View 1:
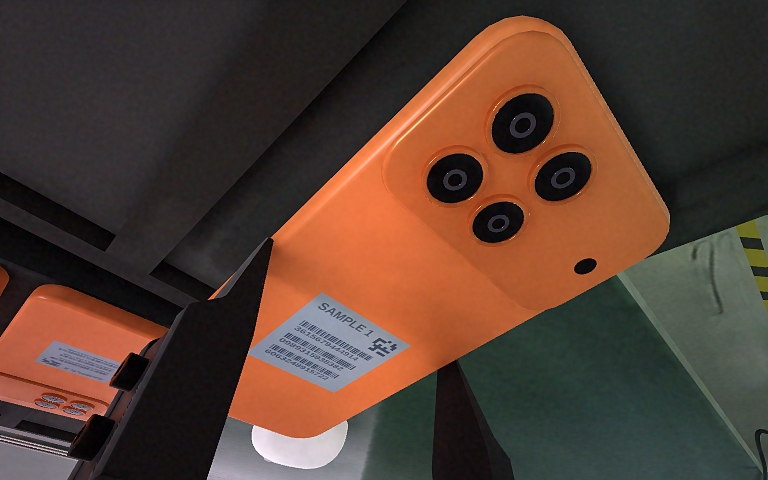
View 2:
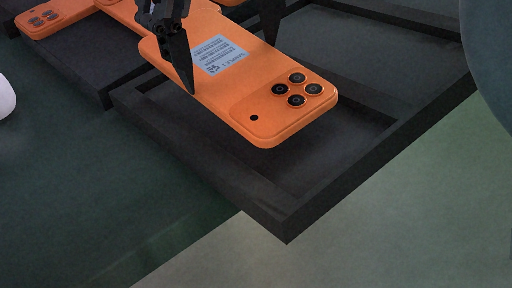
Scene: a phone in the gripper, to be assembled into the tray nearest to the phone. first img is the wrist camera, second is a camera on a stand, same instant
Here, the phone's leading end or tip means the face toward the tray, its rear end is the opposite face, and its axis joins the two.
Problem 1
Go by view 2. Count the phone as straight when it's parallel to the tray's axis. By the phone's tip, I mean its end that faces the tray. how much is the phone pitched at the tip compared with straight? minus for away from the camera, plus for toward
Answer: -10°
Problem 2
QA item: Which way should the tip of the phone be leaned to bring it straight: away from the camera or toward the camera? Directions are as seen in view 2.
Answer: The tip should be leaned 10° toward the camera.
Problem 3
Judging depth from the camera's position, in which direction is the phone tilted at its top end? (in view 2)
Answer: Toward the camera's position
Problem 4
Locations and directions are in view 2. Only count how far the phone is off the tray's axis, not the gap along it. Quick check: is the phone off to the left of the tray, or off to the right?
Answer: It's off to the left.
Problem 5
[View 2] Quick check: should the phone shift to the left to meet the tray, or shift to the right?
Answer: It should shift to the right.
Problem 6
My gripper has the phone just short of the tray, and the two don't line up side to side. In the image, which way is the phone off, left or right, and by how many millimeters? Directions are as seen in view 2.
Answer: Left, 8.3 mm
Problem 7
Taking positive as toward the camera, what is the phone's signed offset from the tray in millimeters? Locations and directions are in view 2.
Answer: -8.8 mm
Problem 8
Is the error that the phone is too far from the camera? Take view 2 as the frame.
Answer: Yes
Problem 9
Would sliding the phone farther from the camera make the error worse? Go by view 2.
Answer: Yes
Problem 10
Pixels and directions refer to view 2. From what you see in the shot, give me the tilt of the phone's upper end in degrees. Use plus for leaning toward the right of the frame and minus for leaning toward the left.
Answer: 6°
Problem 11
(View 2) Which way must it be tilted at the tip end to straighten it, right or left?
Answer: right
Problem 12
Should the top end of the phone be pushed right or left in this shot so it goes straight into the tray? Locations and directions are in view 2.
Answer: Left.
